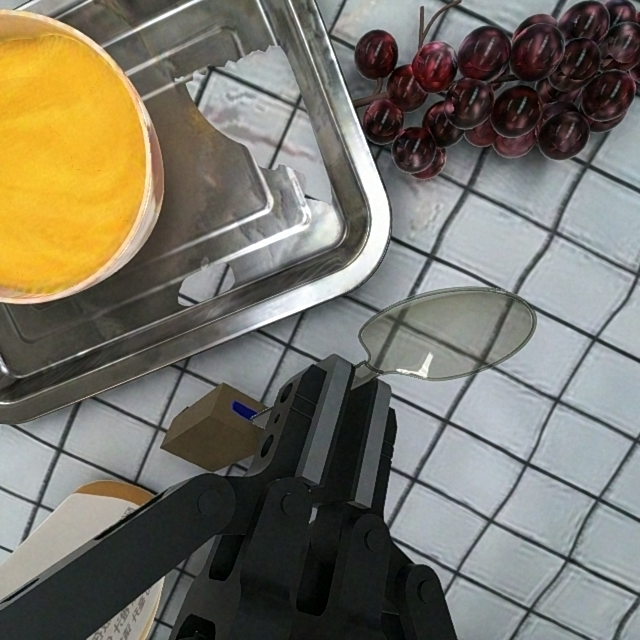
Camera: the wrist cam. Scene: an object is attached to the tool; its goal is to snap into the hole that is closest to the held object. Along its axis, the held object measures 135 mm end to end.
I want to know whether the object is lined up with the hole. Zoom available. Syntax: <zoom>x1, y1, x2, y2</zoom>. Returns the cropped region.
<zoom>200, 380, 300, 480</zoom>
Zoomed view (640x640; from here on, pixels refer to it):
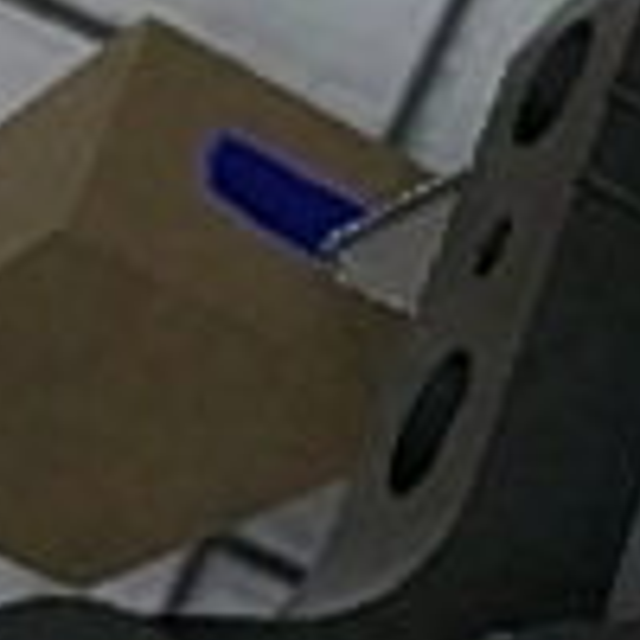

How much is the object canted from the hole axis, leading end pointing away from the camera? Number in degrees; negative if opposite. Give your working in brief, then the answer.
If it were straight, the object would be seen about 34° from end-on
It's seen about 25° from end-on
Its tail end leans 34 - 25 = 9° nearer to the camera, so its leading end points further from the camera
Answer: 9

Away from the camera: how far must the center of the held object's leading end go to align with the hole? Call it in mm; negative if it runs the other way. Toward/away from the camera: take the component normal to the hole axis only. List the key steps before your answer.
Leading end at (370, 289), hole at (296, 208)
Gap along the axis ≈ 0.7 mm
Pushed straight in, it lands at (365, 292)
Its miss has a component of 22.9 px further from the camera
Scale that way ≈ 12.69 px/mm
Offset = 22.9 / 12.69 = 1.8 mm
Answer: -1.8
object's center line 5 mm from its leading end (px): (399, 274)
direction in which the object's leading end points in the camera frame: [-0.49, 0.38, 0.78]
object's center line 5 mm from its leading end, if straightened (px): (408, 269)
